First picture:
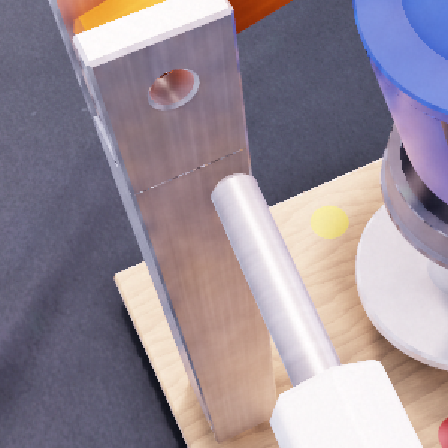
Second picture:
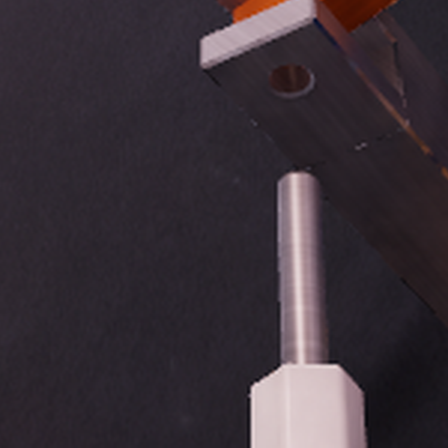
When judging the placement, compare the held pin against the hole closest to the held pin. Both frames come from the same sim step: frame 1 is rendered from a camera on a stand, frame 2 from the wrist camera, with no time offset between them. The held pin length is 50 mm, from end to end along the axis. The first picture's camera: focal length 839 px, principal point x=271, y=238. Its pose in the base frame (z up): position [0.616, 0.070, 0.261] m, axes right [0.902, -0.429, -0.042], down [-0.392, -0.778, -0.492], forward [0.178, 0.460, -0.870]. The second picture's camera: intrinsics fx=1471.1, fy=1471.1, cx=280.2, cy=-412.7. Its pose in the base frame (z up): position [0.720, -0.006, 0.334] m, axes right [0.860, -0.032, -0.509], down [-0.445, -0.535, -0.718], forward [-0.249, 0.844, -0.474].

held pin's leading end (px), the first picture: x=230, y=183
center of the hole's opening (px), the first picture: x=173, y=88
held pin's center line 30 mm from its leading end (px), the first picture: x=329, y=402
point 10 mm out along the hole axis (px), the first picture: x=202, y=142
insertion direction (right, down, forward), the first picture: [-0.43, -0.78, 0.46]
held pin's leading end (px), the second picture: x=298, y=179
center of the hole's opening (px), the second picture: x=290, y=80
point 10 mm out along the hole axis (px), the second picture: x=292, y=136
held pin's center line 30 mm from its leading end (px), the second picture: x=306, y=401
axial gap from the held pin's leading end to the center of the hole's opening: 17.6 mm
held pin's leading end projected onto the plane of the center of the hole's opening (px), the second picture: x=293, y=78
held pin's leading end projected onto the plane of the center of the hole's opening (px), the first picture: x=177, y=85

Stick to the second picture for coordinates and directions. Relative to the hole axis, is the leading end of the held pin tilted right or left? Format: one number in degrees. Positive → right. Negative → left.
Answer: 1

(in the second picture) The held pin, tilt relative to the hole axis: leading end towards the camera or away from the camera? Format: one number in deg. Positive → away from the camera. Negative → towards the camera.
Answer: -5

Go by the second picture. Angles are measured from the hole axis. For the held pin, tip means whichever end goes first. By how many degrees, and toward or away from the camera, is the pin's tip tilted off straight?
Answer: 5 degrees, toward the camera.

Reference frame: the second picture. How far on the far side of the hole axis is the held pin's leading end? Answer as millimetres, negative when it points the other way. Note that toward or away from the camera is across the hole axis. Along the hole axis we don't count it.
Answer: -0.5
